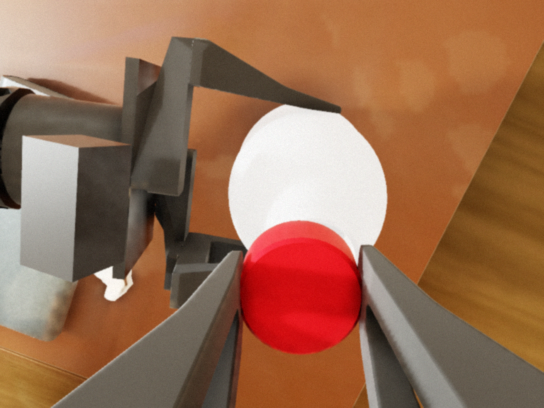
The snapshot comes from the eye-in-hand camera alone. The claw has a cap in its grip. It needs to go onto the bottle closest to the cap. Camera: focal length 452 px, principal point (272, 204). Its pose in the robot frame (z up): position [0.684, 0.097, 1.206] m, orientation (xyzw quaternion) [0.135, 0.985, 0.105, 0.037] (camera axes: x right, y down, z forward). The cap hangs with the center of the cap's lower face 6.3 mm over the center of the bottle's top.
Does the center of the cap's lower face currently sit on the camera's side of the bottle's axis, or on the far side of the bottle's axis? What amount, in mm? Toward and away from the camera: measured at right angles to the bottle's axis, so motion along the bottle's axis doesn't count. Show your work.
Leading end at (299, 275), bottle at (316, 259)
Gap along the axis ≈ 6.3 mm
Pushed straight on, it lands at (298, 266)
Its miss has a component of 5.4 px away from the camera
Scale that way ≈ 3.32 px/mm
Offset = 5.4 / 3.32 = 1.6 mm
Answer: Far side, 1.6 mm
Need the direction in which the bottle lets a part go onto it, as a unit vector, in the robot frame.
[0.00, 0.00, -1.00]
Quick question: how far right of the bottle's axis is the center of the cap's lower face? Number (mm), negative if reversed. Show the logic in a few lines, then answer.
Leading end at (299, 275), bottle at (316, 259)
Gap along the axis ≈ 6.3 mm
Pushed straight on, it lands at (298, 266)
Its miss has a component of 18.3 px left
Scale that way ≈ 3.51 px/mm
Offset = 18.3 / 3.51 = 5.2 mm
Answer: -5.2
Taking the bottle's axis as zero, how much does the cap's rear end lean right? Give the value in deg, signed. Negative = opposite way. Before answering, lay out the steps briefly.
Leading end at (299, 275)
10 mm back along its center line: (300, 290)
If it were straight, that would be at (299, 289)
The difference has a component of 0.4 px right
At about 3.99 px/mm, that's 0.4 / 3.99 = 0.1 mm
Its rear end leans asin(0.1 / 10) = 1° that way, so its leading end points left
Answer: +1
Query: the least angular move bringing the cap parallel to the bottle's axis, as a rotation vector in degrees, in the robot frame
[1, 0, 0]
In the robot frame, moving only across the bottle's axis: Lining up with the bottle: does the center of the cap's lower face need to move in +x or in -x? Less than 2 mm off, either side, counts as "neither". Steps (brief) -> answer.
Move right ≈ 5.2 mm, along [-0.99, 0.17, 0.00]
Move away from the camera ≈ -1.6 mm, along [0.17, 0.99, 0.00]
x: 5.2 × -0.99 + -1.6 × 0.17 = -5.4 mm
Answer: -x
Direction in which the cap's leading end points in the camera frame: [0.03, -0.23, 0.97]
